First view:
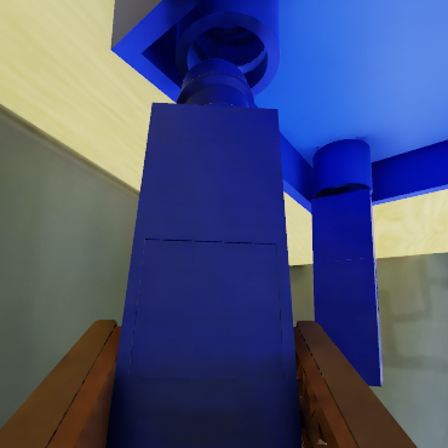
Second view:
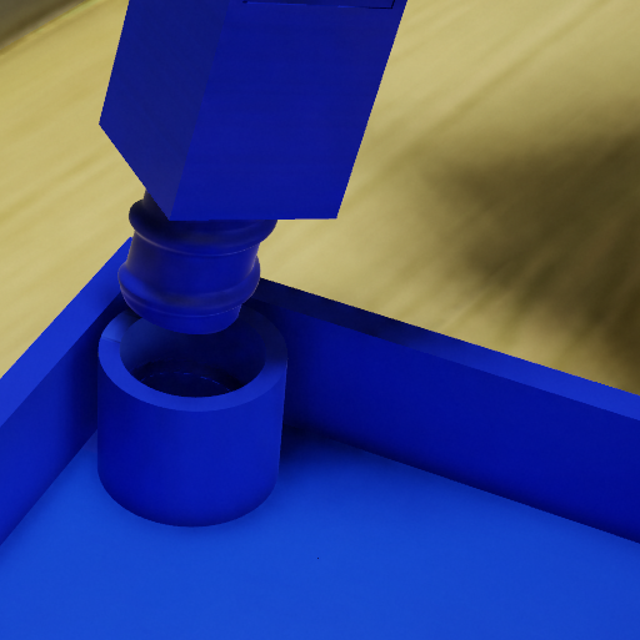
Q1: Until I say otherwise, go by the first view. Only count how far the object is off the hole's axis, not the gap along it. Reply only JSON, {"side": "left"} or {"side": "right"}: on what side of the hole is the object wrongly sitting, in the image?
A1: {"side": "left"}
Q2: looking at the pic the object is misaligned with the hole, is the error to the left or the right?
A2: to the left
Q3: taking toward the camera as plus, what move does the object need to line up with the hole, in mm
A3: +1.4 mm
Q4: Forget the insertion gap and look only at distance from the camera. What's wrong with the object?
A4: Too far from the camera.
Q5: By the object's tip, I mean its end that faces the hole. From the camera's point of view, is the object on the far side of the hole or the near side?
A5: The far side
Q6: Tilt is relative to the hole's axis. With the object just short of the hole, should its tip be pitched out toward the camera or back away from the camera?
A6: Out toward the camera
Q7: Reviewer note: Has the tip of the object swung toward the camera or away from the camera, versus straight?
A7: The tip has swung 13° away from the camera.
